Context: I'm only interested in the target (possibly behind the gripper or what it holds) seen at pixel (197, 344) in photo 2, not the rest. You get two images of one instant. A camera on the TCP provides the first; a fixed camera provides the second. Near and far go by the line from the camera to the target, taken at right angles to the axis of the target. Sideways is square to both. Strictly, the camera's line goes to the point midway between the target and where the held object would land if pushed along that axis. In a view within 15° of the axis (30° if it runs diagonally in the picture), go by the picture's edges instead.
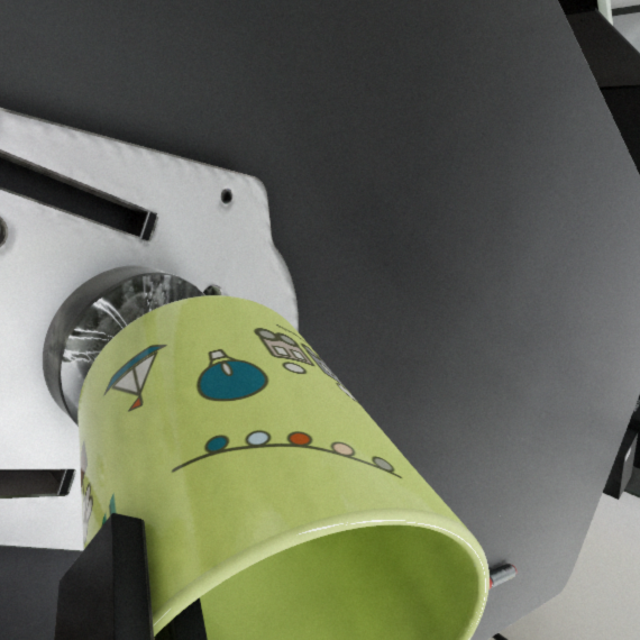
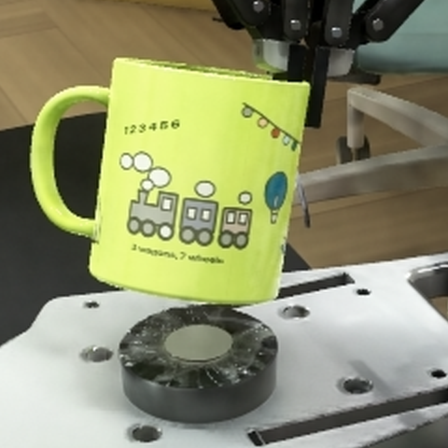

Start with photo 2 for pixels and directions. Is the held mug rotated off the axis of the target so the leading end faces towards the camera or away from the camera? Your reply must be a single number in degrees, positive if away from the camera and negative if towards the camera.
-21
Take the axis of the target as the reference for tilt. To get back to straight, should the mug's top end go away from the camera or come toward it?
Toward
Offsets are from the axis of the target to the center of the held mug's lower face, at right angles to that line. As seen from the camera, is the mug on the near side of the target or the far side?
far
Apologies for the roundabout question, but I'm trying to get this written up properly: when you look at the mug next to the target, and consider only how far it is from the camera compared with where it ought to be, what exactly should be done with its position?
Move it closer to the camera
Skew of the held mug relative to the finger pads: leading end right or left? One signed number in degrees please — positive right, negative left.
0
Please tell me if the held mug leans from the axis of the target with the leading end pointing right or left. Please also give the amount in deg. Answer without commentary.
10° left
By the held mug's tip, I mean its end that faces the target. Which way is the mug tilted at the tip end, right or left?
Left
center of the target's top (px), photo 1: (152, 362)
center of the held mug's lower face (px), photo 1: (201, 400)
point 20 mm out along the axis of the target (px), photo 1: (180, 379)
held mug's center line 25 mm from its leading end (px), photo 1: (220, 446)
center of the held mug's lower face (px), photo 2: (182, 285)
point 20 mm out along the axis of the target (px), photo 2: (196, 306)
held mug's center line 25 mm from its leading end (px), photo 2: (190, 229)
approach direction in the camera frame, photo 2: [0.08, 0.88, 0.47]
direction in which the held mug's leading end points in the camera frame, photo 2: [-0.12, 0.98, 0.15]
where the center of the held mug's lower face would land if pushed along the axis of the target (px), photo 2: (185, 342)
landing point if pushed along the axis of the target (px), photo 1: (158, 372)
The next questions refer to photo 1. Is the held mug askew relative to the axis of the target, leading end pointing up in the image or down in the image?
up
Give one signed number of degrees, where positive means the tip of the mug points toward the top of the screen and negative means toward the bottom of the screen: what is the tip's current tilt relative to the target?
20
